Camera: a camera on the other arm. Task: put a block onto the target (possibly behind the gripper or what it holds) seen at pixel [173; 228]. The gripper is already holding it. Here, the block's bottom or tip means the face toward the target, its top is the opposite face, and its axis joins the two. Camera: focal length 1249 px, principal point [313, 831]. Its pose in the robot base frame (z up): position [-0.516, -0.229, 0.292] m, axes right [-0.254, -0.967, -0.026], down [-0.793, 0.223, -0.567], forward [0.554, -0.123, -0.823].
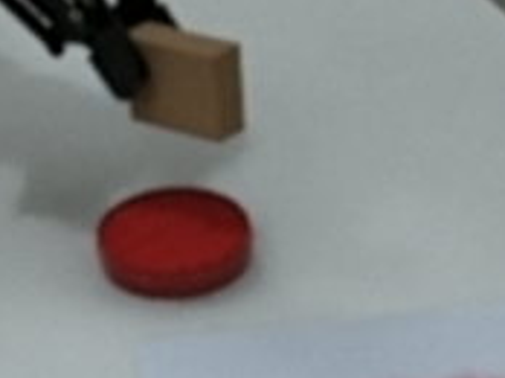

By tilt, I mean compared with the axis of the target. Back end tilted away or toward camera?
away
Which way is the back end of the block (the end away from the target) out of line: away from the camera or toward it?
Away from the camera
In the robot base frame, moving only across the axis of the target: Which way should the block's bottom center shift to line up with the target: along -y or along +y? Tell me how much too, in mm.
+y, 11.3 mm
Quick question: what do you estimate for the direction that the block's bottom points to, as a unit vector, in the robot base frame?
[-0.11, 0.03, -0.99]
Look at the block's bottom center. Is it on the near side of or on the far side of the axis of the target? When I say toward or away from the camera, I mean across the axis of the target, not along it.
far side
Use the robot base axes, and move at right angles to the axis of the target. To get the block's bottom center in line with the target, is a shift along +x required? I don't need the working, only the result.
no
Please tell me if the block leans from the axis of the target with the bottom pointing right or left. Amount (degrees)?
left, 1 degree
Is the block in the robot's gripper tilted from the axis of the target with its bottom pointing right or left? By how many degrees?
left, 1 degree
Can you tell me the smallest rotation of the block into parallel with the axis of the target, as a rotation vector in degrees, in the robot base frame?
[-2, -6, 0]
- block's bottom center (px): [187, 124]
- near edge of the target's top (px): [177, 272]
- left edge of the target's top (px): [95, 235]
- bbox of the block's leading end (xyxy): [129, 106, 246, 144]
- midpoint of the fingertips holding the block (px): [161, 83]
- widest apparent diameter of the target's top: 154 px
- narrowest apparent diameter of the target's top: 84 px
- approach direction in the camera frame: [0.03, 0.57, 0.82]
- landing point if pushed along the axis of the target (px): [197, 216]
